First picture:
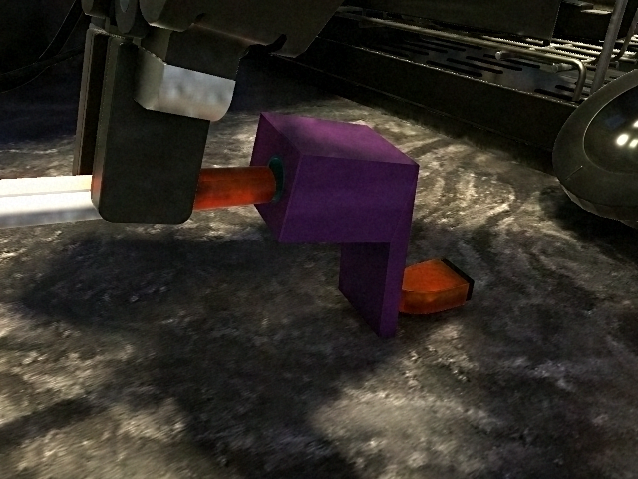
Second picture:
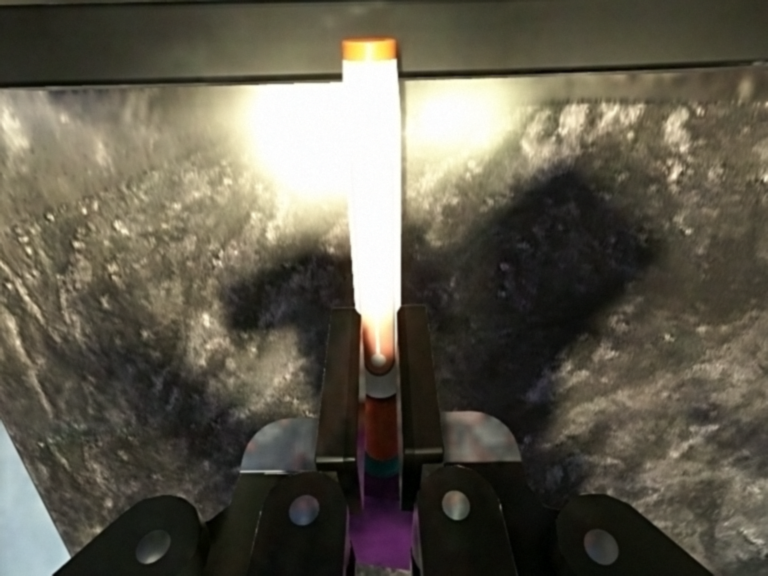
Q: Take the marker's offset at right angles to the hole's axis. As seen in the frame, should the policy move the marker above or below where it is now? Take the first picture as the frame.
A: Above
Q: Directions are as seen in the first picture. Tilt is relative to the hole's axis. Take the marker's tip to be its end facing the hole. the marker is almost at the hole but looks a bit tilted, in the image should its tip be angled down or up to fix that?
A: its tip should be angled down.
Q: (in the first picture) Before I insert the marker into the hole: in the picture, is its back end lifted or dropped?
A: Dropped
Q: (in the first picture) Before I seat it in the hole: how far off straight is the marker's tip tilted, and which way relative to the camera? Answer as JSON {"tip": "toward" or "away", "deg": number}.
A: {"tip": "away", "deg": 9}
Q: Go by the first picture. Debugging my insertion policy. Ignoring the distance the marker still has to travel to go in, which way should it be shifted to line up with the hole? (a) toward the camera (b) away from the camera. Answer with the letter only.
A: a
